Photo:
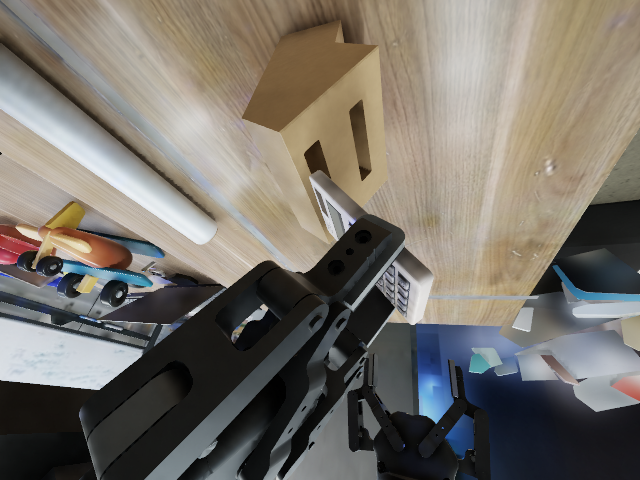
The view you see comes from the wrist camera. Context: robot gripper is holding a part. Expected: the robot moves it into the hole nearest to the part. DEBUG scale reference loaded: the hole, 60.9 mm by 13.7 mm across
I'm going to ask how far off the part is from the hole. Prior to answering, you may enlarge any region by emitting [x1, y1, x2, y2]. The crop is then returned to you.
[130, 70, 450, 390]
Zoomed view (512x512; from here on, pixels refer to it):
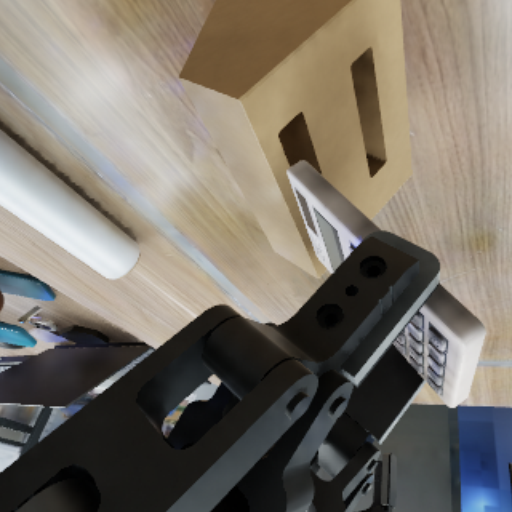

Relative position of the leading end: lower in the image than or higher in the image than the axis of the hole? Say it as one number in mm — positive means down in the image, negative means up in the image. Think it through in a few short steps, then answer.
Leading end at [310, 213], hole at [310, 181]
Gap along the axis ≈ 8.5 mm
Pushed straight in, it lands at [295, 205]
Its miss has a component of 27.7 px down in the image
Scale that way ≈ 2.43 px/mm
Offset = 27.7 / 2.43 = 11.4 mm
Answer: 11.4

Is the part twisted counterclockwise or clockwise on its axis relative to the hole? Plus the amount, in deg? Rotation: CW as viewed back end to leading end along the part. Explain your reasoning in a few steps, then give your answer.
Across its leading end, its midline runs from [302, 218] to [318, 208]
Matched to the hole, that would run from [302, 218] to [318, 207]
So it's rolled about 2° clockwise
Answer: Clockwise, 2 degrees

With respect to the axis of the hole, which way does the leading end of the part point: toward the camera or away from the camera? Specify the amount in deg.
Away, 8 degrees

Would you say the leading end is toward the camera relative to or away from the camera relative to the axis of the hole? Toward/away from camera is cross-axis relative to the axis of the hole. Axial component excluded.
Toward

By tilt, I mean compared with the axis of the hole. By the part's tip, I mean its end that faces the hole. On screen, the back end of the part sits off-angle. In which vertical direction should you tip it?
Up

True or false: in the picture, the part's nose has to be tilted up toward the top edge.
False
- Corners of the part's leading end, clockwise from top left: [284, 167], [302, 156], [330, 247], [316, 256]
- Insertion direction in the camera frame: [-0.71, -0.46, 0.53]
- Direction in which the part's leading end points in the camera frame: [-0.51, -0.64, 0.58]
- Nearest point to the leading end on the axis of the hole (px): [325, 188]
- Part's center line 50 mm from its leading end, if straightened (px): [415, 268]
